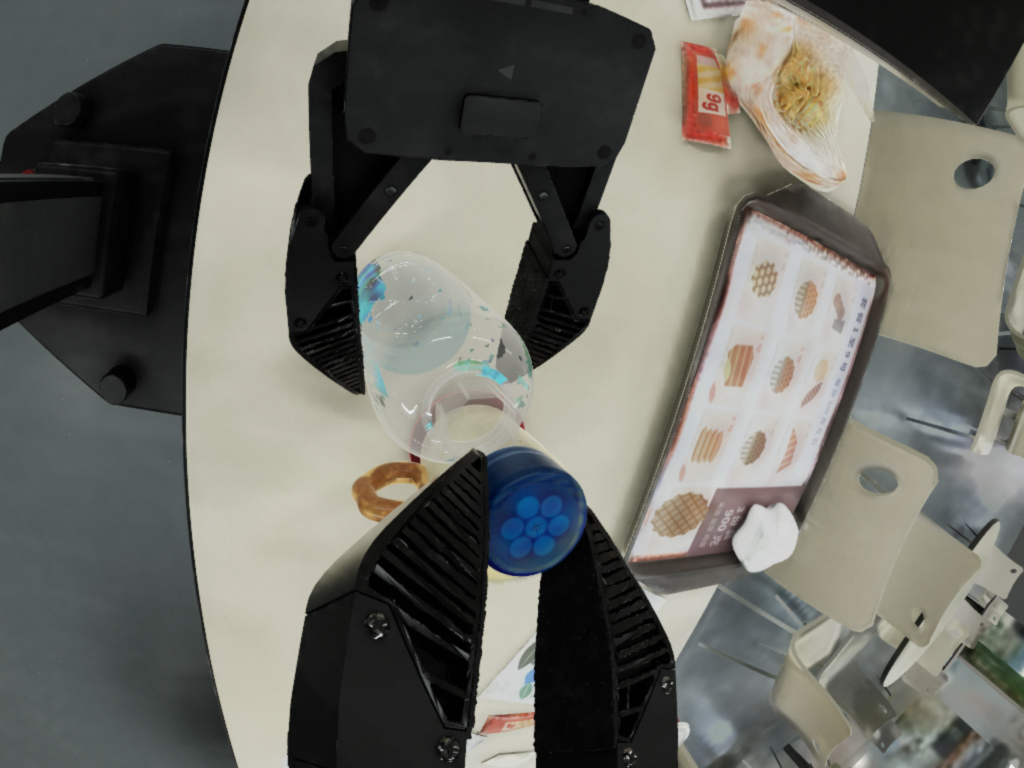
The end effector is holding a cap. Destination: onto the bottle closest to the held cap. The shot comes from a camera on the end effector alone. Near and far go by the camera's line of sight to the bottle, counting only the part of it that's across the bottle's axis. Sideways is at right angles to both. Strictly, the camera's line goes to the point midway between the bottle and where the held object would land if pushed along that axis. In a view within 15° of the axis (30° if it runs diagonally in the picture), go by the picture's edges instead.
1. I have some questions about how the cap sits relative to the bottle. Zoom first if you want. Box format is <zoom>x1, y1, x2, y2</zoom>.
<zoom>370, 350, 650, 630</zoom>
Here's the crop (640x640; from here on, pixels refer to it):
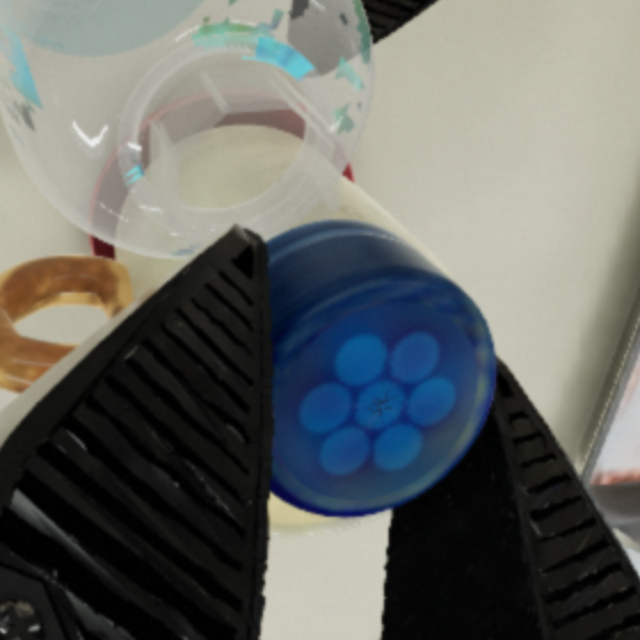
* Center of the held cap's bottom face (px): [320, 341]
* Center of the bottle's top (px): [257, 184]
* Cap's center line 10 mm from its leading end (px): [355, 378]
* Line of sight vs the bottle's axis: 30°
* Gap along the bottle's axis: 25.2 mm
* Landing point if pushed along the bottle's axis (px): [261, 242]
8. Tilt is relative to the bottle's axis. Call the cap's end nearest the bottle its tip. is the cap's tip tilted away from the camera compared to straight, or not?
yes
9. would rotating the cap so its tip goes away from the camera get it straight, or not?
no
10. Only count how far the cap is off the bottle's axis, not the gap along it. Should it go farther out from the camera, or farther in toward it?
Farther in toward the camera, 8.1 mm.
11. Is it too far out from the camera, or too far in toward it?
Too far out from the camera, 8.1 mm.
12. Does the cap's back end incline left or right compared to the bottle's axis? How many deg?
6° right
